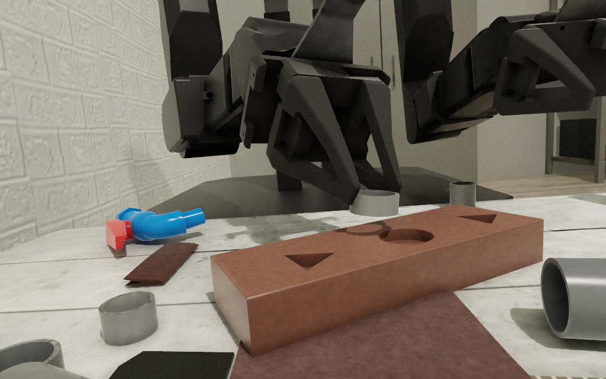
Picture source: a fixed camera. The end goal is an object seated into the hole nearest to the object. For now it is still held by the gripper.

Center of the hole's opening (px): [405, 235]
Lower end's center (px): [373, 212]
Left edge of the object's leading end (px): [349, 210]
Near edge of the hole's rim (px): [407, 244]
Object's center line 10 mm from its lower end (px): [374, 194]
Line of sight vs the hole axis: 74°
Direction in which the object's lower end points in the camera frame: [-0.01, 0.99, 0.13]
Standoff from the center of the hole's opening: 11 mm
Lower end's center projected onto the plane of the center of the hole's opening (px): [374, 231]
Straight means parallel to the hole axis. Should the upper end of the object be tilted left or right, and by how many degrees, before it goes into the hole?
Left, 5 degrees
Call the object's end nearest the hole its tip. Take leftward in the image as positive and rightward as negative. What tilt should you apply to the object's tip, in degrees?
-5°
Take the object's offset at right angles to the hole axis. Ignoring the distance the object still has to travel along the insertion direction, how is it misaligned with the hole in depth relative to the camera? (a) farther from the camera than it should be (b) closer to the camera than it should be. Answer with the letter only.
a
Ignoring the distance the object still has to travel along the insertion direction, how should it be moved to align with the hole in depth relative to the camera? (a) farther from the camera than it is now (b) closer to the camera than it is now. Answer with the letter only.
b
